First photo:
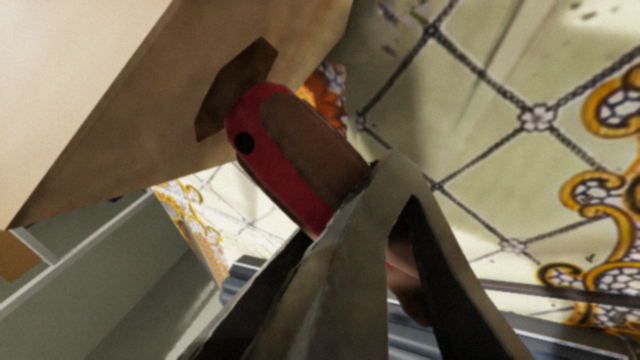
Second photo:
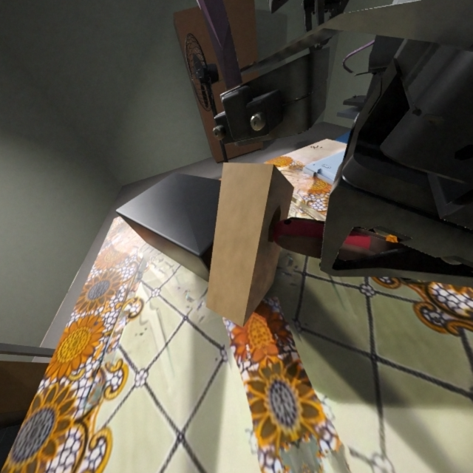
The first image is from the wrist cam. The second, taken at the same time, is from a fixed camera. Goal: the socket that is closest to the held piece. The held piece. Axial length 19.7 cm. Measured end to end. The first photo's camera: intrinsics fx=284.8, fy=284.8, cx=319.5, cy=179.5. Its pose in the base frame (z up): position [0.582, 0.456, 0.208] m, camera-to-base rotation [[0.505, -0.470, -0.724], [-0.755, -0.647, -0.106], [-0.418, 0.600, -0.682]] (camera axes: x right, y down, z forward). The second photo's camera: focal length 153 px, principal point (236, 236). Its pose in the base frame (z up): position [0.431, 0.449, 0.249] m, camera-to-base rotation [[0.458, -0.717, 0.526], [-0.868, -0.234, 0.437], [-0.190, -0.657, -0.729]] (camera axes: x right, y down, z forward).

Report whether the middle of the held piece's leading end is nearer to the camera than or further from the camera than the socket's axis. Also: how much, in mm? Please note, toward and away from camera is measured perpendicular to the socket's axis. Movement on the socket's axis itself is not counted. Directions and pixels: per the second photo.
0 mm
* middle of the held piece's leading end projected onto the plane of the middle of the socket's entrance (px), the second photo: (273, 230)
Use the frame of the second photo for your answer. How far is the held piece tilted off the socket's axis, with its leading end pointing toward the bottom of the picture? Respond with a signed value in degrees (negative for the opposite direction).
1
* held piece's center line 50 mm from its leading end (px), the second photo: (342, 244)
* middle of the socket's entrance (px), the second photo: (274, 225)
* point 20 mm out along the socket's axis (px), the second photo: (298, 230)
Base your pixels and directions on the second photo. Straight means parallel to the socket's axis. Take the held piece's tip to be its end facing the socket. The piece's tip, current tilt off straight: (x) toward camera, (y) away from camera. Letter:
y
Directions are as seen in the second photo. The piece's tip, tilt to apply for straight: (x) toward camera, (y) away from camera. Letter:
x
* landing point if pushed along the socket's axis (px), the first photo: (240, 96)
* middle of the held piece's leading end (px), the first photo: (245, 101)
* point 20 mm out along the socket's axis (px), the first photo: (291, 140)
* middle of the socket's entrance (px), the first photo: (236, 92)
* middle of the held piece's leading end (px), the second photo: (275, 231)
